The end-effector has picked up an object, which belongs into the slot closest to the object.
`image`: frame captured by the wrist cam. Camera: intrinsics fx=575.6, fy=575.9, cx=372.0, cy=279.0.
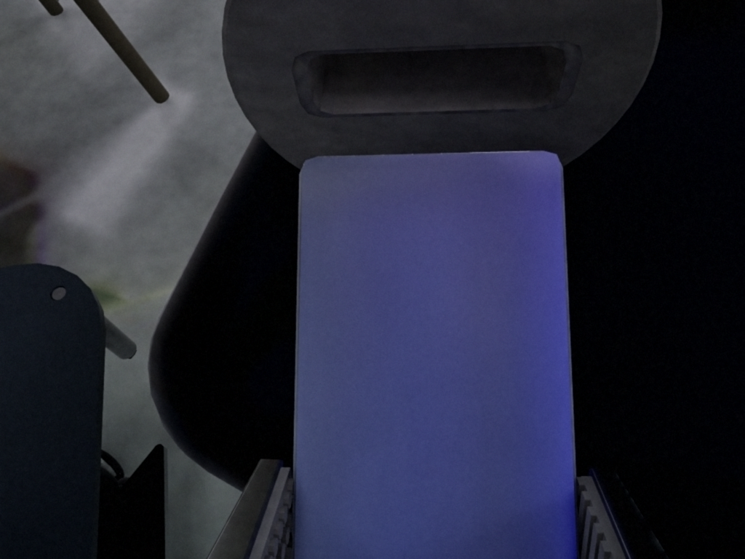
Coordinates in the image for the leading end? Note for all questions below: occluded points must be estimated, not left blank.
[428, 159]
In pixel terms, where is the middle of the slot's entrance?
[433, 82]
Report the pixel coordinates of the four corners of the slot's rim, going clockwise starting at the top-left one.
[303, 55], [571, 44], [554, 107], [316, 114]
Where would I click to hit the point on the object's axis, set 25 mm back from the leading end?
[429, 268]
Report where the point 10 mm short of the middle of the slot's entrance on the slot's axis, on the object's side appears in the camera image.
[434, 113]
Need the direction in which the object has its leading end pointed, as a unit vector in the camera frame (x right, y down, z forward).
[0.00, -0.99, 0.13]
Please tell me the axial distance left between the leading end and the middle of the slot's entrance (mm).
21.9
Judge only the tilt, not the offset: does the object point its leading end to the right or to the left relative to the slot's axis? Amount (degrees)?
1° right
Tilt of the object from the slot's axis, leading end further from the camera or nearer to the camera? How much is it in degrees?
21° nearer
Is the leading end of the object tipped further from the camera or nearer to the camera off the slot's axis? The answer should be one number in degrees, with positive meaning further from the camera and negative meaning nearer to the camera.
-21
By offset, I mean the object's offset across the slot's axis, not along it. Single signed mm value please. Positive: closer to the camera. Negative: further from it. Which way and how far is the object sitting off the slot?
-2.3
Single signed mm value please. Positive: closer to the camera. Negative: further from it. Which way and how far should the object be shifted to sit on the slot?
2.3
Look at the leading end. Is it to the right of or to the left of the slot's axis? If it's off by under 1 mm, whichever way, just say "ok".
Left
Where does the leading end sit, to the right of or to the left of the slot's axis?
Left
